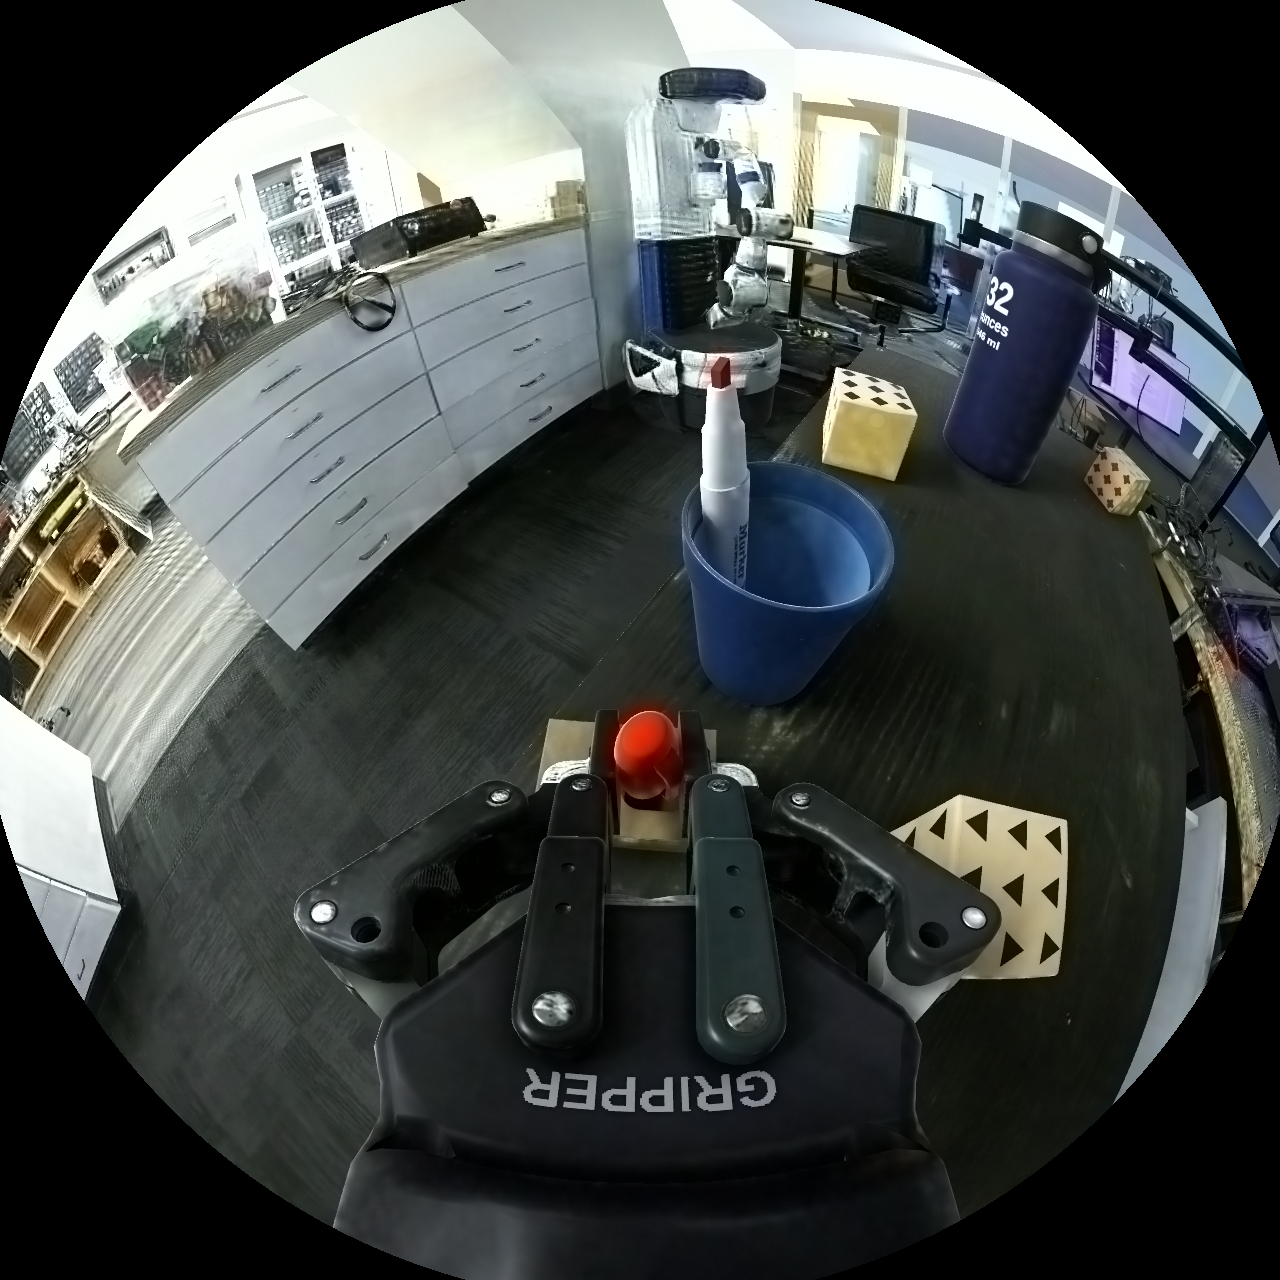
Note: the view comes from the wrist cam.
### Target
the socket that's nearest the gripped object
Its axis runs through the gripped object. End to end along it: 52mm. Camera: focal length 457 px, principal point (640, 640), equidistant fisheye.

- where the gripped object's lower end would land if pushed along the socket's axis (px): (653, 778)
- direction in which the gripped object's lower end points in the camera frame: [0.05, 0.46, 0.89]
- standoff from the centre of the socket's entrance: 3 mm
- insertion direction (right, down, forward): [0.06, 0.55, 0.83]
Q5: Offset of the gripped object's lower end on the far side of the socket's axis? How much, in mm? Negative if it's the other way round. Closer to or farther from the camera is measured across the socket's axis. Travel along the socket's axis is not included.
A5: 2
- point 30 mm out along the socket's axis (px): (651, 755)
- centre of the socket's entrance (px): (654, 783)
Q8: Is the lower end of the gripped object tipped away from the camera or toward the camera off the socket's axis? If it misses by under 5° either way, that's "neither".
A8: away
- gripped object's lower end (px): (653, 775)
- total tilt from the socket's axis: 6°
